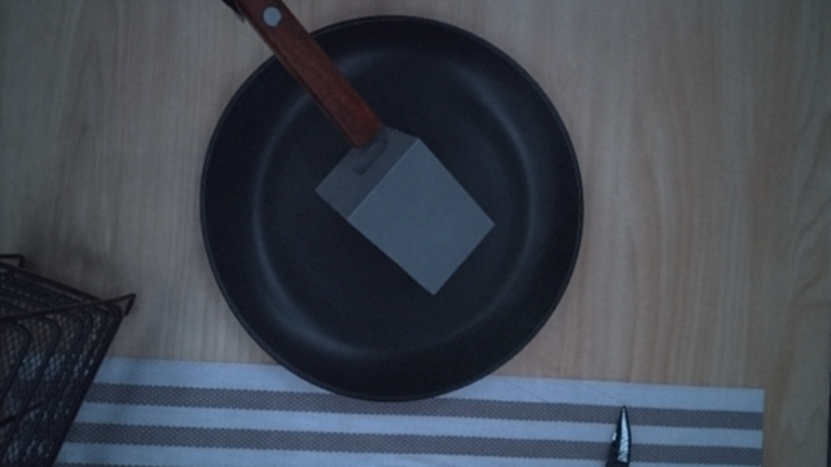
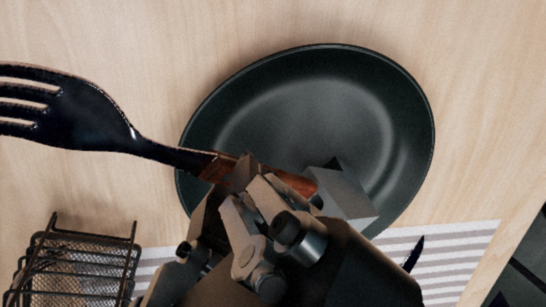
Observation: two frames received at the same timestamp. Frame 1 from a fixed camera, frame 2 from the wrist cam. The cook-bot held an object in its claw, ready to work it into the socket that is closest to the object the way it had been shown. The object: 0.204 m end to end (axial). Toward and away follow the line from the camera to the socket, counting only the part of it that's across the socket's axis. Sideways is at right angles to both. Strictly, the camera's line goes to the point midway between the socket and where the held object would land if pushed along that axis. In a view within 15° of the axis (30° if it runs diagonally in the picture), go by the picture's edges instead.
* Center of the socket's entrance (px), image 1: (370, 156)
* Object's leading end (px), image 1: (368, 136)
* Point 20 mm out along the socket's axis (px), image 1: (339, 124)
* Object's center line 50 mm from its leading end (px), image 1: (290, 42)
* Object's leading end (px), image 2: (307, 191)
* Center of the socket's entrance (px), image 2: (309, 206)
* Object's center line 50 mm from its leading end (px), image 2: (266, 180)
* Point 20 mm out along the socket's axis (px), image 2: (294, 207)
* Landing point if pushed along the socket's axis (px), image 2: (309, 191)
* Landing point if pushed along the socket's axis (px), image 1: (373, 142)

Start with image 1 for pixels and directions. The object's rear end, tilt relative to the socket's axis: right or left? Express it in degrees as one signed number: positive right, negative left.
4

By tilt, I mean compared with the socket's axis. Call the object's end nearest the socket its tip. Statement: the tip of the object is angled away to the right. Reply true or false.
false

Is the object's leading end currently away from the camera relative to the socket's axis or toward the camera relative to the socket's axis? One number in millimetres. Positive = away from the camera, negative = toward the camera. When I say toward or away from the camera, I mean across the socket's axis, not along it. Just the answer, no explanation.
8.6

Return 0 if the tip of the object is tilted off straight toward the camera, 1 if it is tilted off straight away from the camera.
0

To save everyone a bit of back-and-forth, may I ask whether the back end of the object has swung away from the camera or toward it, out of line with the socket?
Away

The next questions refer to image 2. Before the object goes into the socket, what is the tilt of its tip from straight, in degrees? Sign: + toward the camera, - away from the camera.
-2°

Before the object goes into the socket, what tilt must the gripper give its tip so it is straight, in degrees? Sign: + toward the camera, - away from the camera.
+2°
